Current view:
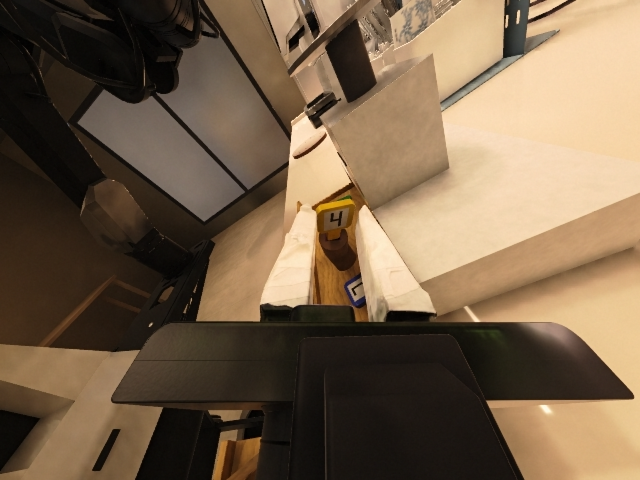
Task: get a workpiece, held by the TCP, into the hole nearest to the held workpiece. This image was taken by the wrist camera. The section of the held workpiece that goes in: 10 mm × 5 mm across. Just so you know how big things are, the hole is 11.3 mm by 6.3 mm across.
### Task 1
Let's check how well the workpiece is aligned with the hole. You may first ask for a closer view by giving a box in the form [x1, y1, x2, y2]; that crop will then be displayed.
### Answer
[280, 190, 380, 290]
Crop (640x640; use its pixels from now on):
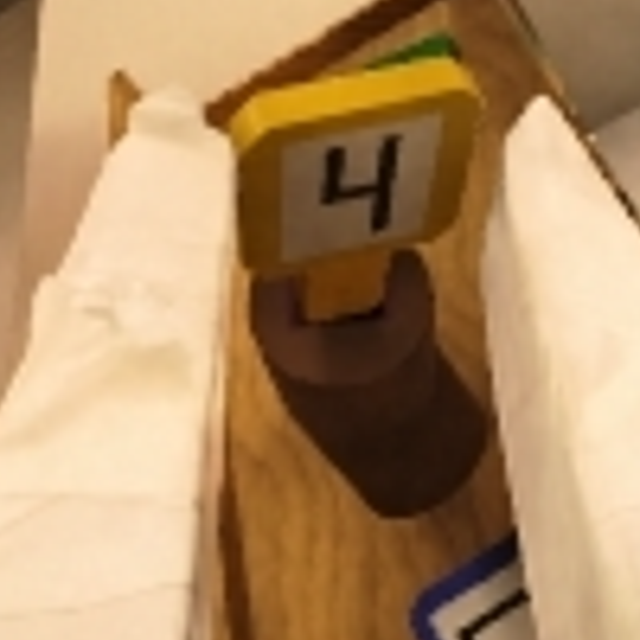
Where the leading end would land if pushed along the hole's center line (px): (339, 314)
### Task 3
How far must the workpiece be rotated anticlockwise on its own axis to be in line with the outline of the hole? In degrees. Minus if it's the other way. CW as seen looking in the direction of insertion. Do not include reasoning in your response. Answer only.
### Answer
-14.3
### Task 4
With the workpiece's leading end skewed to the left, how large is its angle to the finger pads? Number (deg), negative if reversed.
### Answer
-0.2
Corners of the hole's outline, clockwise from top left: (294, 280), (380, 272), (384, 317), (296, 325)
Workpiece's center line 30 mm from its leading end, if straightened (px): (311, 195)
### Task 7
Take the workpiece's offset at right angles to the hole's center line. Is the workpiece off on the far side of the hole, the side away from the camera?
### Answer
No
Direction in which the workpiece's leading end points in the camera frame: [0.00, 0.55, 0.84]
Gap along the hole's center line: 2.2 mm
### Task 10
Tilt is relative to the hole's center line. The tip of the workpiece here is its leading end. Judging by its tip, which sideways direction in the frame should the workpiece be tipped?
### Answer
Right
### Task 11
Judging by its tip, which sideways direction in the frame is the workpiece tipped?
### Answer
Left
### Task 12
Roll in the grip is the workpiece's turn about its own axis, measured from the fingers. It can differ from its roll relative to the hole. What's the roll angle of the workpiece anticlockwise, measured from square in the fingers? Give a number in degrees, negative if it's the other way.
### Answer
15.6
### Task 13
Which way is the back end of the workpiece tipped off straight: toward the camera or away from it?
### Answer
The back end is tipped away from the camera.
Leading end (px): (337, 307)
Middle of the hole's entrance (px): (338, 298)
